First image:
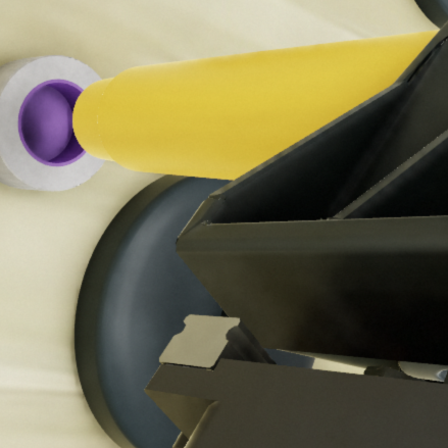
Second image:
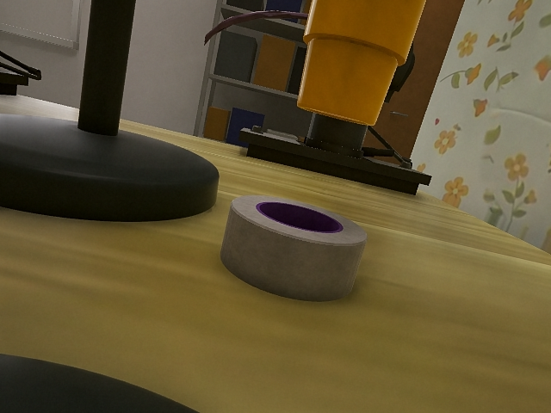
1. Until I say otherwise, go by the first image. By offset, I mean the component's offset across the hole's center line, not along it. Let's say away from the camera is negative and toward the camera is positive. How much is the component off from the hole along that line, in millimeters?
+2.7 mm
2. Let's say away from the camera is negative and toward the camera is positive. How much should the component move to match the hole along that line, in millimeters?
-2.7 mm
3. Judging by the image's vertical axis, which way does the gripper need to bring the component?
Down
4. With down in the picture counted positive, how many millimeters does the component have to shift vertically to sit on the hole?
0.6 mm
